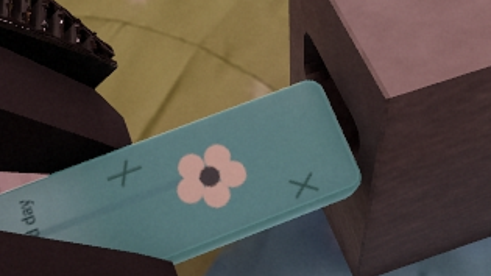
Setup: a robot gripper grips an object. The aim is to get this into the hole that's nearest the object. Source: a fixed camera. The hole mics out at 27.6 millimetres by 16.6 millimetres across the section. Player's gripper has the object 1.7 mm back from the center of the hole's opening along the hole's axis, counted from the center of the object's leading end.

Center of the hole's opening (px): [329, 101]
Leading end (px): [338, 134]
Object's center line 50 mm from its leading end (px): [87, 229]
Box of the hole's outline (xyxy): [303, 24, 361, 179]
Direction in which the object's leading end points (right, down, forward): [0.93, -0.34, 0.10]
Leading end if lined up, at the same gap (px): [321, 104]
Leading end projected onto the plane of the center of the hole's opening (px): [347, 131]
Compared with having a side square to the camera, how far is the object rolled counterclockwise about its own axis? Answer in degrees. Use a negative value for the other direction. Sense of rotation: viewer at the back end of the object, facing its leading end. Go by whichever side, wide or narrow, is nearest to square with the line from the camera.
11
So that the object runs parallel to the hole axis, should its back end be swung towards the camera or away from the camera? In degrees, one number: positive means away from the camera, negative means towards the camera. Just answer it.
-1
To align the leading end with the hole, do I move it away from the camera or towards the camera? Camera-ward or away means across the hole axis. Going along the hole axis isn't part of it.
Away
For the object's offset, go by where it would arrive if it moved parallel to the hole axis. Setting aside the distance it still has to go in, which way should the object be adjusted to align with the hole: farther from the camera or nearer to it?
Farther
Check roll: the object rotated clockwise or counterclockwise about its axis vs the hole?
Clockwise
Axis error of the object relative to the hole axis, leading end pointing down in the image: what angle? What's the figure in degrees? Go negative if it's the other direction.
-3
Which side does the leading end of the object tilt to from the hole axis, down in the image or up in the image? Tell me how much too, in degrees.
Up, 3 degrees
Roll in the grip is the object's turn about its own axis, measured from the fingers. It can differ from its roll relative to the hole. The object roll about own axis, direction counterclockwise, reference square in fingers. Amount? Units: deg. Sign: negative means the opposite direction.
-15
